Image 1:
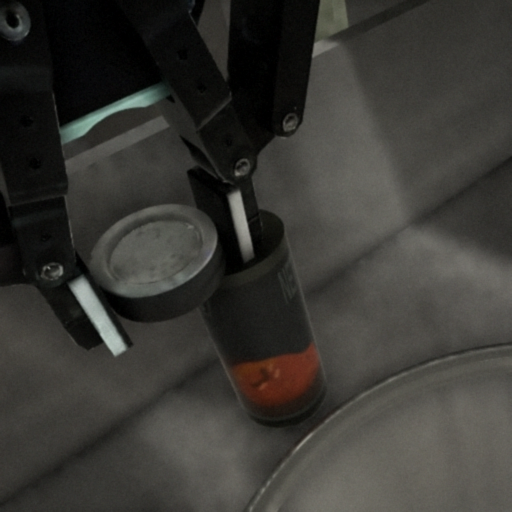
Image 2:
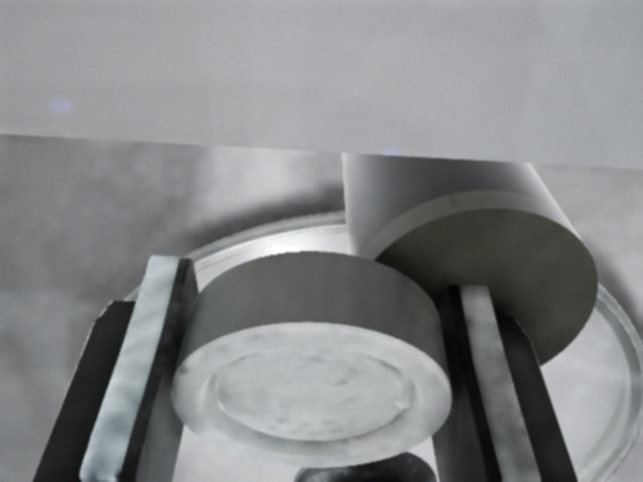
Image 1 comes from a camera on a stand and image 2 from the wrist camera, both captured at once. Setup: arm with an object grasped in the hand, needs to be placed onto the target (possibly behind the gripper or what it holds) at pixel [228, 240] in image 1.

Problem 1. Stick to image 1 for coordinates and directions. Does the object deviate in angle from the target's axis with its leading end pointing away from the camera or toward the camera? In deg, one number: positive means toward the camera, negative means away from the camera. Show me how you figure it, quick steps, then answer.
Leading end at [165, 273]
10 mm back along its center line: [155, 251]
If it were straight, that would be at [153, 249]
The difference has a component of 2.6 px toward the camera
At about 1.63 px/mm, that's 2.6 / 1.63 = 1.6 mm
Its back end leans asin(1.6 / 10) = 9° that way, so its leading end points away from the camera
Answer: -9

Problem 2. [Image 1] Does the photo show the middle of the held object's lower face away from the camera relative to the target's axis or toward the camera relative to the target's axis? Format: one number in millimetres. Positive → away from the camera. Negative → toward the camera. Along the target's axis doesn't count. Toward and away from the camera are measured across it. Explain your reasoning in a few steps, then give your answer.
Image 1: leading end at [165, 273], target at [228, 240]
Image 2: leading end at [314, 337], target at [472, 310]
Let g be the gap along the axis, d the offset away from image 1's camera, and s the offset to the right in image 1
s ≈ -24.3 mm
In image 1 it looks -3.3 mm out along the axis: 0.84 g + 0.54 d + 0.04 s = -3.3
In image 2 it looks -3.1 mm out along the axis: 0.71 g - 0.52 d + 0.48 s = -3.1
Solving: g = 4.2 mm, d = -10.8 mm
Answer: -10.8

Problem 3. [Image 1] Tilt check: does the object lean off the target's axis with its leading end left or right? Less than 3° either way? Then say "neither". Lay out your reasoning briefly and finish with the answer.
Leading end at [165, 273]
10 mm back along its center line: [155, 251]
If it were straight, that would be at [153, 249]
The difference has a component of 1.1 px right
At about 3.21 px/mm, that's 1.1 / 3.21 = 0.3 mm
Its back end leans asin(0.3 / 10) = 2° that way, so its leading end points left
Answer: neither
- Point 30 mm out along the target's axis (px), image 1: [202, 165]
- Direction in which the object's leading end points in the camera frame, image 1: [0.17, 0.70, 0.69]
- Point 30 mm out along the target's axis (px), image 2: [531, 479]
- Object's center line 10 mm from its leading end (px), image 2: [312, 393]
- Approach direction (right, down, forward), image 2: [-0.01, -0.58, 0.81]
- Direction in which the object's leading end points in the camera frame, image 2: [0.01, -0.70, 0.71]
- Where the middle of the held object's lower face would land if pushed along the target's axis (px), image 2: [314, 319]
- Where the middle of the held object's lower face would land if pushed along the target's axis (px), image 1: [169, 282]
